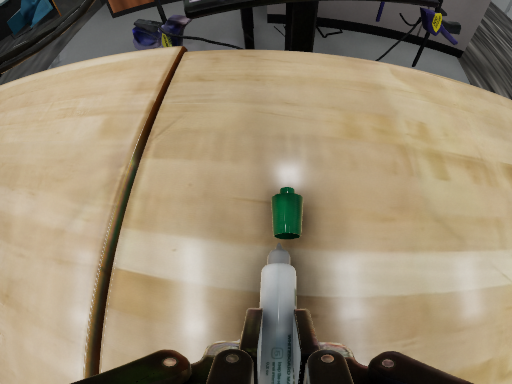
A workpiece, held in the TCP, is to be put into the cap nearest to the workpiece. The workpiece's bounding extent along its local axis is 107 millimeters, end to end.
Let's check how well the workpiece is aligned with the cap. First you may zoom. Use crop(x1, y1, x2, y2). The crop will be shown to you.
crop(240, 210, 380, 350)
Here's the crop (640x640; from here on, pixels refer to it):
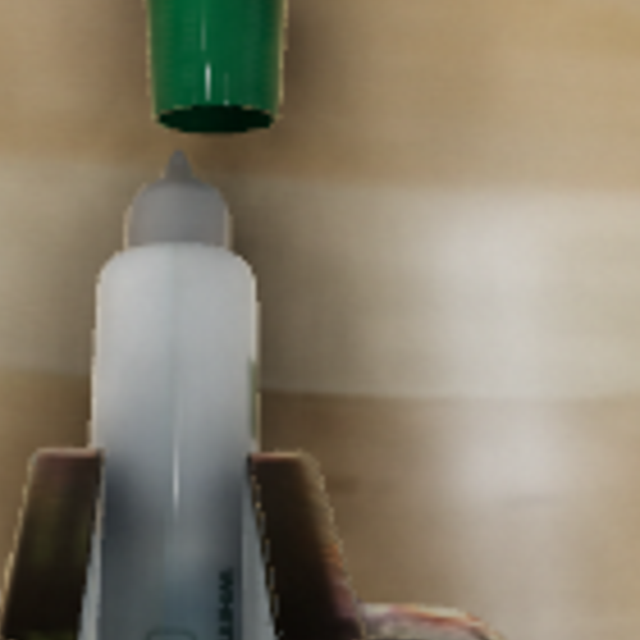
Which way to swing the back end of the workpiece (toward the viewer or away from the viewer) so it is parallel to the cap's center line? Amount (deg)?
Away, 15.4 deg
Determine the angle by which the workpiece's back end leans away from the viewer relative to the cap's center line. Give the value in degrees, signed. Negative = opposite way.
-15.4
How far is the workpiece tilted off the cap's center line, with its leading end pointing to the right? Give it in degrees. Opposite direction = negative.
-0.6
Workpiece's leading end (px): (178, 151)
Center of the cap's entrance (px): (215, 120)
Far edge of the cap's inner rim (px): (214, 133)
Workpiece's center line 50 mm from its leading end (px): (169, 577)
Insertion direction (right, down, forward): [0.04, -0.92, 0.40]
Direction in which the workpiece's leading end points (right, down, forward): [0.05, -0.78, 0.63]
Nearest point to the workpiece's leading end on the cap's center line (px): (215, 147)
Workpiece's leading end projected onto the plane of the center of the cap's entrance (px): (178, 124)
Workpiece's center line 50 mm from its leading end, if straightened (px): (166, 577)
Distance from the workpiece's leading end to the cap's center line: 4.8 mm
